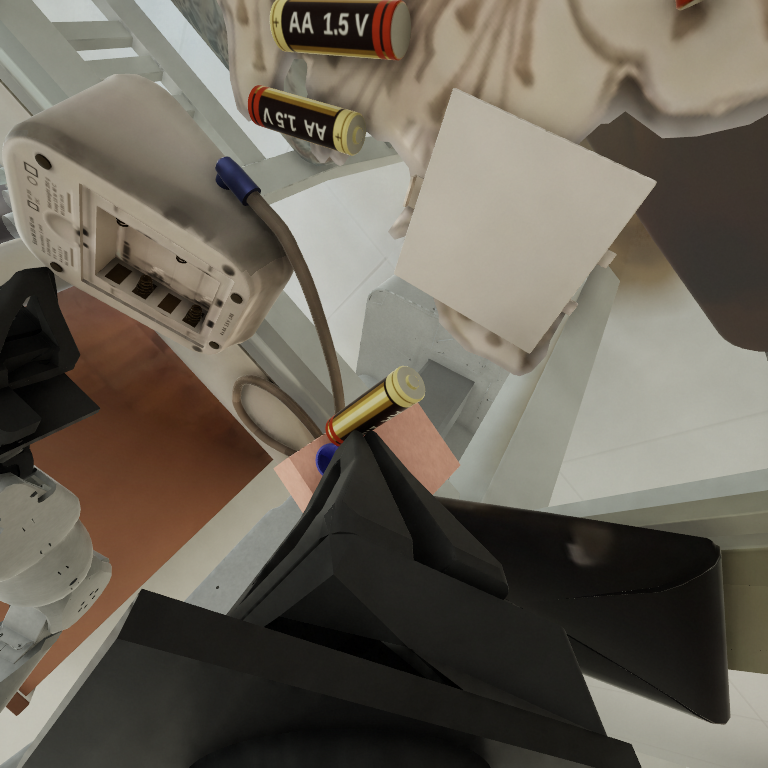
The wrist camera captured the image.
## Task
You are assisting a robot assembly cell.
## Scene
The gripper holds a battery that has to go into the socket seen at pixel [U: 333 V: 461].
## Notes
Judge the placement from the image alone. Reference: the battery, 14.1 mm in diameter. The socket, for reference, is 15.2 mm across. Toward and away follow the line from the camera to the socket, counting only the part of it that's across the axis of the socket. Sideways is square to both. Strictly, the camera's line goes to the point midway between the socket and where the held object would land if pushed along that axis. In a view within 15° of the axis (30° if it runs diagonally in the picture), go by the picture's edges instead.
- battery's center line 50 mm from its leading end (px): (413, 381)
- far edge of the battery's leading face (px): (349, 425)
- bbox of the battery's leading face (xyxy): [324, 417, 352, 447]
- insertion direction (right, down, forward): [-0.54, 0.40, 0.74]
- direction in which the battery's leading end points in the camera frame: [-0.60, 0.44, 0.66]
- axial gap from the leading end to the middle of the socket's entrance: 13 mm
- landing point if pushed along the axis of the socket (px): (325, 441)
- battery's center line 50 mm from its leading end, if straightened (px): (404, 386)
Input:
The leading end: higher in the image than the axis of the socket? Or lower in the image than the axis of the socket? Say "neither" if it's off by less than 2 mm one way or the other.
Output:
higher
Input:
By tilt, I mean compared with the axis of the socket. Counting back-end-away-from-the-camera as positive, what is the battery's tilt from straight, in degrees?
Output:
6 degrees
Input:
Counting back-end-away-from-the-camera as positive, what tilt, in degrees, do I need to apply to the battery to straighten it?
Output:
-6 degrees
